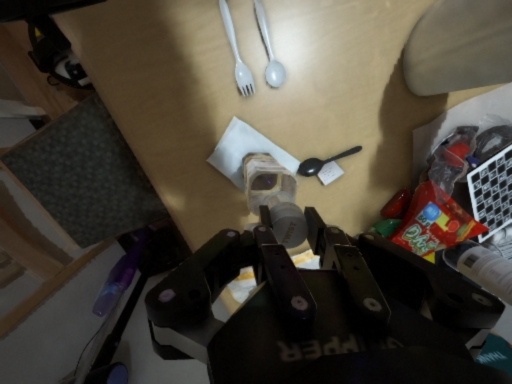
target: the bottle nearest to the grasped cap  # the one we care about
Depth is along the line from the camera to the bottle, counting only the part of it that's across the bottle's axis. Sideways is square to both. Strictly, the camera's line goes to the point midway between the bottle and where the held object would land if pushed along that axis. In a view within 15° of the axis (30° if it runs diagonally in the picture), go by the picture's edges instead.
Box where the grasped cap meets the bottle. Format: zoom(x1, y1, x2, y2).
zoom(210, 190, 310, 290)
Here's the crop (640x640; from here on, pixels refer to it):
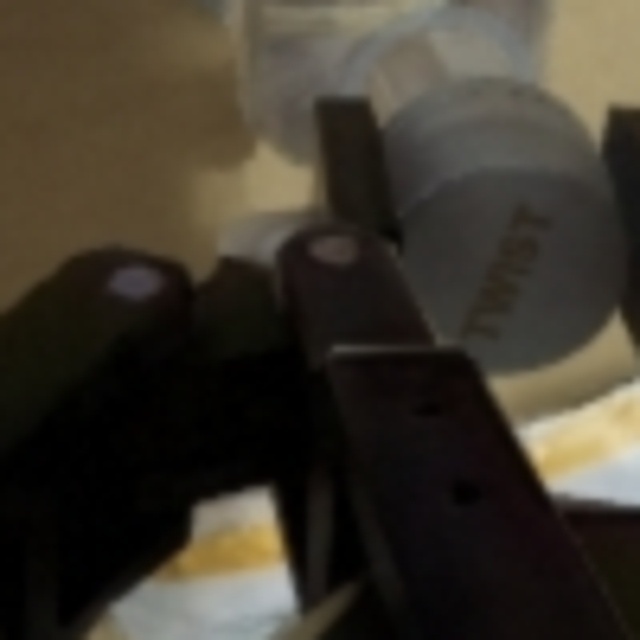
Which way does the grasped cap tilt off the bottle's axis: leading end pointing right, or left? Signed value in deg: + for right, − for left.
6
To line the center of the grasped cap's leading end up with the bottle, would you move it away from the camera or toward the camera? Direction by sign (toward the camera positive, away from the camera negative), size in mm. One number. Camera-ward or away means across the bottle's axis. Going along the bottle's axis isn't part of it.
-6.5
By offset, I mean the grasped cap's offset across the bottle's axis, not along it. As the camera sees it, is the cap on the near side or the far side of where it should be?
the near side
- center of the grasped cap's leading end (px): (480, 187)
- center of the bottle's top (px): (466, 152)
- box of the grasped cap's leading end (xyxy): [359, 77, 601, 290]
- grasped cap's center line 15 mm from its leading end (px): (499, 247)
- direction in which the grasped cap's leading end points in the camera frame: [-0.01, -0.36, 0.93]
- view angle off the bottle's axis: 28 degrees
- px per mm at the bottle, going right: 6.7
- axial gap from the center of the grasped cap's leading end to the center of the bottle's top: 22.3 mm
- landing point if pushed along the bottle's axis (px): (444, 119)
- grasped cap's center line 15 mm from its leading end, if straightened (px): (510, 243)
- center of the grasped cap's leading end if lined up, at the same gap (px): (505, 222)
